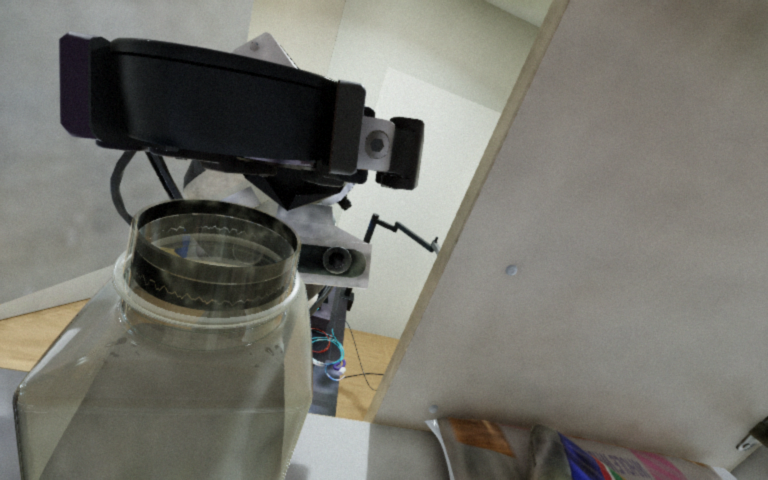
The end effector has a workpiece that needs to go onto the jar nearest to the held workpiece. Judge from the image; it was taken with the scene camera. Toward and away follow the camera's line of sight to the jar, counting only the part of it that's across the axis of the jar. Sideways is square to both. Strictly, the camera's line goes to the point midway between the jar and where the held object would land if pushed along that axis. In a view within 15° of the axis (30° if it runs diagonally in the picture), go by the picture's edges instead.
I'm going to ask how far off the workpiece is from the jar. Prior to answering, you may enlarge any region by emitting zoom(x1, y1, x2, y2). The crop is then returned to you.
zoom(60, 0, 450, 390)
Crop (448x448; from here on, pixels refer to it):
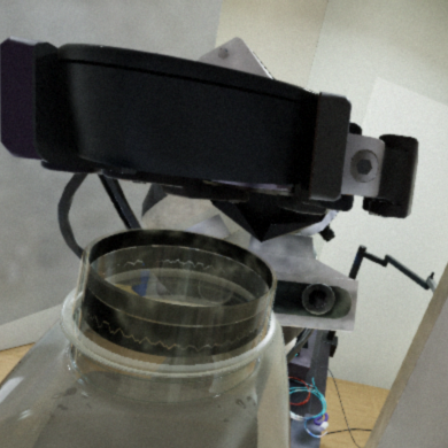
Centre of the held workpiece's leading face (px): [211, 164]
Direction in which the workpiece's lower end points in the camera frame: [-0.15, 0.93, 0.33]
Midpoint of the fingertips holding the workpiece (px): [179, 119]
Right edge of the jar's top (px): [277, 276]
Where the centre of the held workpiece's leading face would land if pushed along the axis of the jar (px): [192, 267]
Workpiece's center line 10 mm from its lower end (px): [211, 121]
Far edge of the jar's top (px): [196, 231]
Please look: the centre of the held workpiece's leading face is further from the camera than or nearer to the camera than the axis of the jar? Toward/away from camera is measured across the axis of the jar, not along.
Nearer
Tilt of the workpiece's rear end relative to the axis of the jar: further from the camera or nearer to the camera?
Further
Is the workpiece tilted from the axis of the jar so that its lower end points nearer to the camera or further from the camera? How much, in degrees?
5.8° nearer
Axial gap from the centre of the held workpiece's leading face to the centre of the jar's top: 29 mm
